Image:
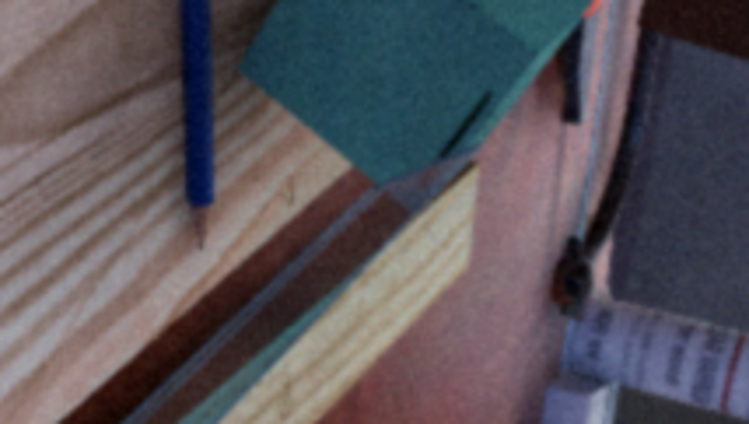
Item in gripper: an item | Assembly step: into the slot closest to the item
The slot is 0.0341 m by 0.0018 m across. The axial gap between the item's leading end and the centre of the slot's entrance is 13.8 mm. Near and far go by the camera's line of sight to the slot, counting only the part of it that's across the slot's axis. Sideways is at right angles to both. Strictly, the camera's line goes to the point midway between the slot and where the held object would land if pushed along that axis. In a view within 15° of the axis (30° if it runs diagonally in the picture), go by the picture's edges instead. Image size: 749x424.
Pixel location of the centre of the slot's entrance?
(453, 141)
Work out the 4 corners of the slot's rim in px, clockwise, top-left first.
(488, 90), (494, 94), (421, 189), (415, 185)
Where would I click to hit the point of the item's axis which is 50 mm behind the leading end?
(335, 256)
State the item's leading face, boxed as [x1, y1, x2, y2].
[372, 143, 483, 188]
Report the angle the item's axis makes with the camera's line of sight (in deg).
33°
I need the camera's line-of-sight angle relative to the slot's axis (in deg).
31°
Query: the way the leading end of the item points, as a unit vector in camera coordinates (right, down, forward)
[0.50, -0.43, 0.75]
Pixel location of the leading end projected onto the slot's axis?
(432, 162)
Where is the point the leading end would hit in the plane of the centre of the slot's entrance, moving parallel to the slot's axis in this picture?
(448, 145)
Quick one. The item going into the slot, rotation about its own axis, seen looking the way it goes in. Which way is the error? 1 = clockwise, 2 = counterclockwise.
1
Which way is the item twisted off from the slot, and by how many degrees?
Clockwise, 26°
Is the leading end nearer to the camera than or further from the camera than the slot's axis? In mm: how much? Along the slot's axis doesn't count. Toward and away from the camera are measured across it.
Further, 2.0 mm
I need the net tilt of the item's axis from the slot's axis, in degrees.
1°
